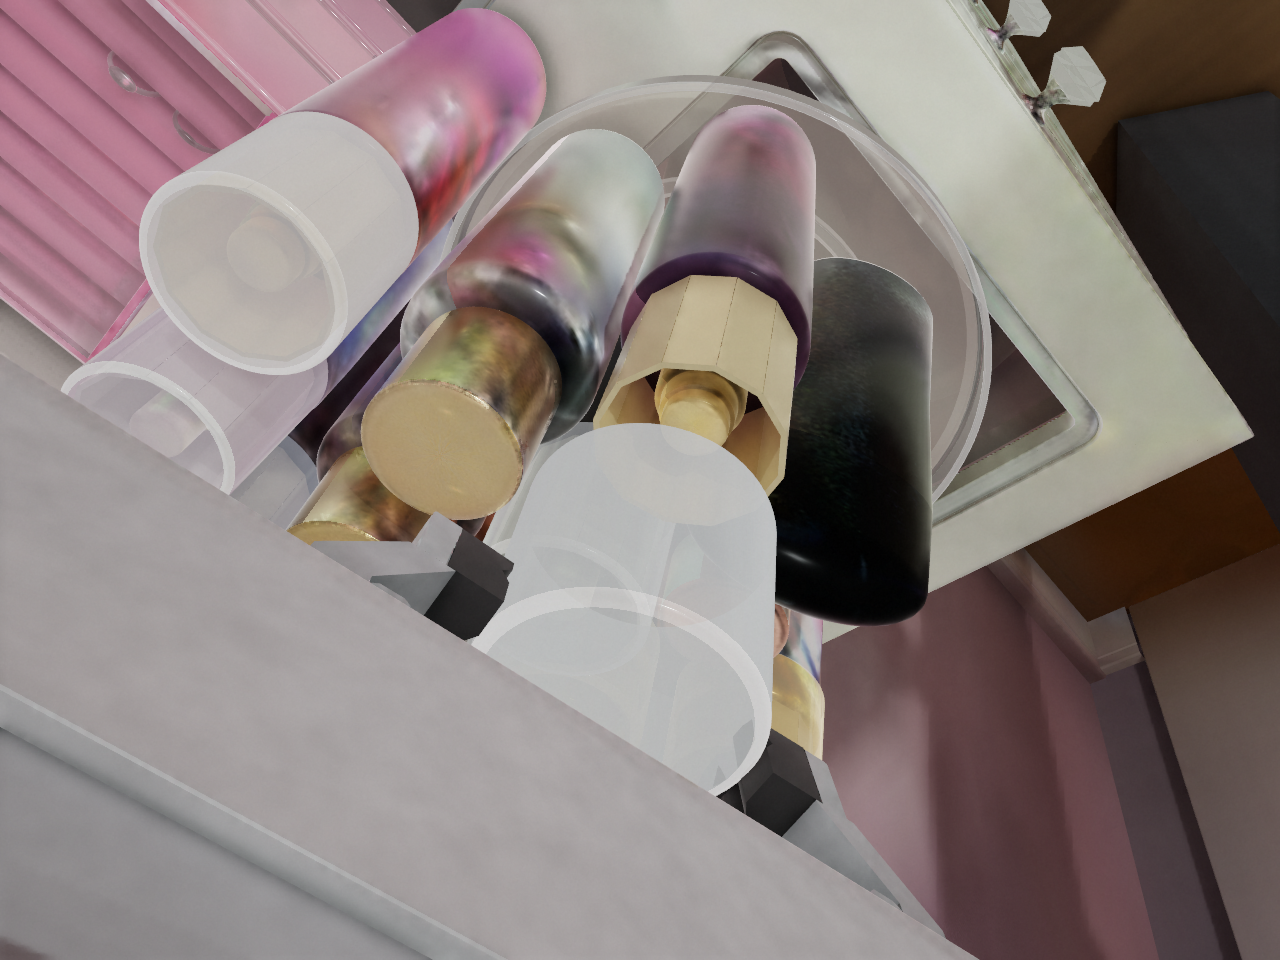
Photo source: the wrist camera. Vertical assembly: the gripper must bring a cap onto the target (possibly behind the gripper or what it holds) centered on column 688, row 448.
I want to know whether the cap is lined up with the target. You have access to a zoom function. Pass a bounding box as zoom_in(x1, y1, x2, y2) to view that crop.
zoom_in(350, 160, 960, 770)
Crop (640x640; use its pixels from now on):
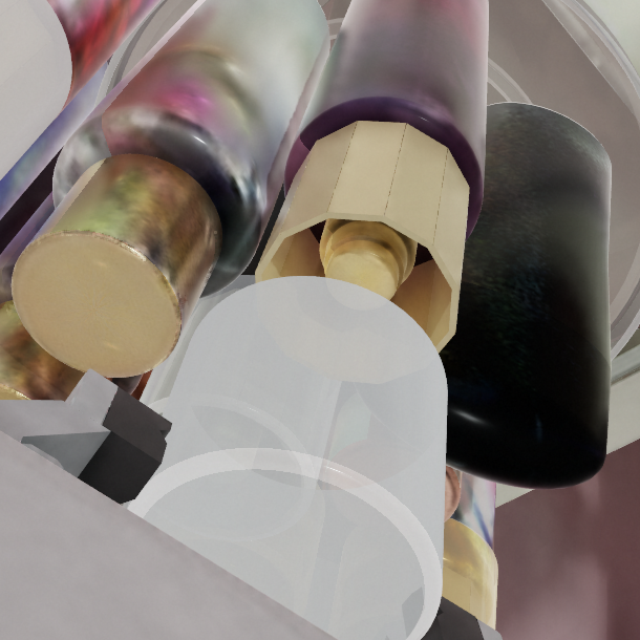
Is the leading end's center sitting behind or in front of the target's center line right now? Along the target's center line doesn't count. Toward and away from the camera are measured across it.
Behind
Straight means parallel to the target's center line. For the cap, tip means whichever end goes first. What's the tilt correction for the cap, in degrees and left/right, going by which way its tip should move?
2° right
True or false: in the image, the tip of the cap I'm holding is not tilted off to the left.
False
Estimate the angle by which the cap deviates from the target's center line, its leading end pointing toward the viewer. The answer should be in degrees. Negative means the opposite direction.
-3
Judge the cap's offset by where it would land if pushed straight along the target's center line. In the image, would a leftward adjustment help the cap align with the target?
No
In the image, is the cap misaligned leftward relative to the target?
Yes
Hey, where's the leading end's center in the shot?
(314, 390)
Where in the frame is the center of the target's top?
(355, 303)
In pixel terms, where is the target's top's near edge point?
(378, 215)
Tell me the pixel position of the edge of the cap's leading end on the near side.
(341, 280)
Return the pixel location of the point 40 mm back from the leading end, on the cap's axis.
(279, 549)
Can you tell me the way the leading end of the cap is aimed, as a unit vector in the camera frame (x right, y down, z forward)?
[0.14, -0.56, 0.82]
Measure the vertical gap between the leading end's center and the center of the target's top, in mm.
29.1 mm
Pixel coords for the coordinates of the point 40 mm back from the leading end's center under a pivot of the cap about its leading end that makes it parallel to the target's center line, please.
(268, 555)
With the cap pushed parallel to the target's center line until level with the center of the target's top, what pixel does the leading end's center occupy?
(338, 301)
